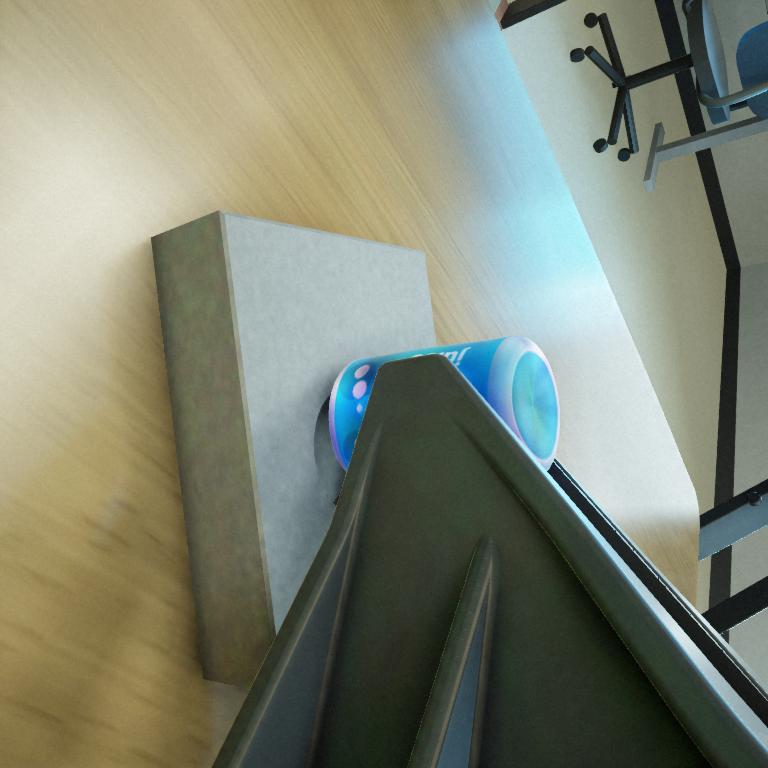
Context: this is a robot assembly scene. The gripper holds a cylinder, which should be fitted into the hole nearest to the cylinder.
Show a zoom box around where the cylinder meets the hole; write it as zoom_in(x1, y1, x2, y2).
zoom_in(260, 250, 670, 660)
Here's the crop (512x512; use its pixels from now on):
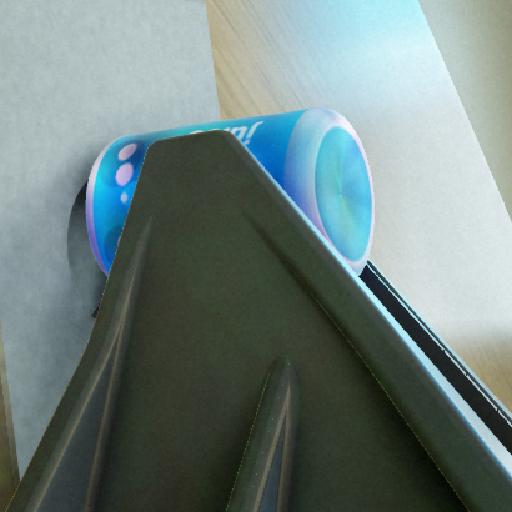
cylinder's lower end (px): [123, 213]
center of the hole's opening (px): [118, 248]
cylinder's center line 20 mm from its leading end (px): [241, 204]
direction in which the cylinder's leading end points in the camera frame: [-0.80, 0.10, 0.59]
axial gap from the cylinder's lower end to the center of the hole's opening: 3 mm
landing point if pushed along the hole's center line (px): [105, 215]
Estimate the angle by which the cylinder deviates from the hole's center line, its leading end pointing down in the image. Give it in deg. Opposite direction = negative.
-1
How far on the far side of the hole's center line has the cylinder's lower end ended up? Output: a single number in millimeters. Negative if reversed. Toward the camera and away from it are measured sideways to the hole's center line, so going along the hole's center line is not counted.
-2
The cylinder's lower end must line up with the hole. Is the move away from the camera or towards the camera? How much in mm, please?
2 mm away
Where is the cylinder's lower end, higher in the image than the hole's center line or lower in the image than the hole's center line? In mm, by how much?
5 mm higher
